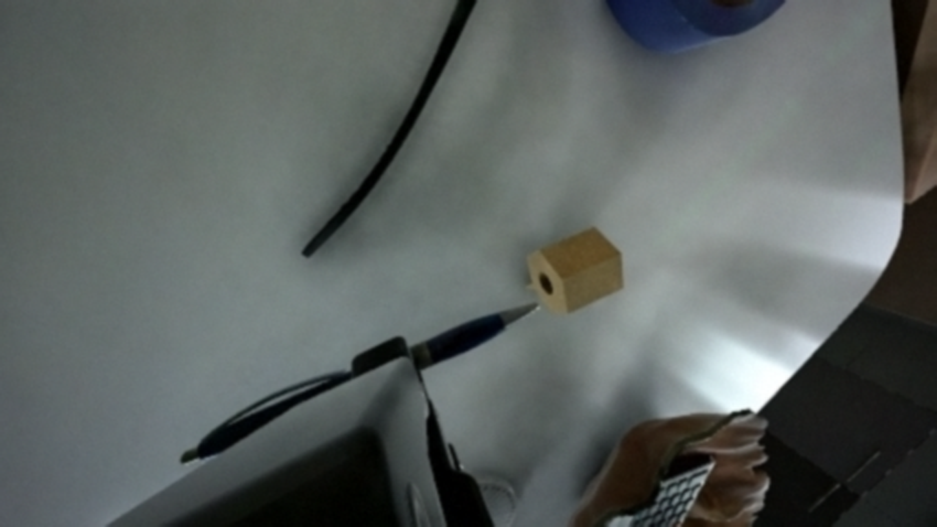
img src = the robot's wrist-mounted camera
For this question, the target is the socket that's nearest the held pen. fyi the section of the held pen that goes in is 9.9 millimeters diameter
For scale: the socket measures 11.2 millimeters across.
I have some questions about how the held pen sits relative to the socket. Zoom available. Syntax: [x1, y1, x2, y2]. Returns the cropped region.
[430, 240, 620, 430]
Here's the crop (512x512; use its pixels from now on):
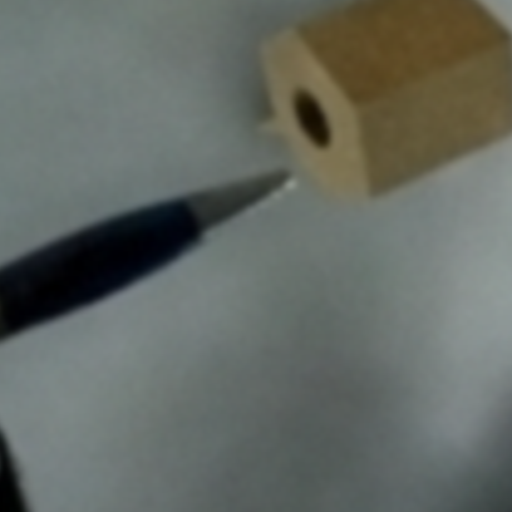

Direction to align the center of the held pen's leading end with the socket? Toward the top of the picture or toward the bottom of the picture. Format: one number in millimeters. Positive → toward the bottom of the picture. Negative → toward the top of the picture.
-8
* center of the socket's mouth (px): (310, 117)
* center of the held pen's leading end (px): (290, 176)
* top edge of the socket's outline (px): (295, 86)
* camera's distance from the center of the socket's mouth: 13.6 cm
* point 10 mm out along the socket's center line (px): (258, 140)
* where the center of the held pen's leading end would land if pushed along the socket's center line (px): (326, 160)
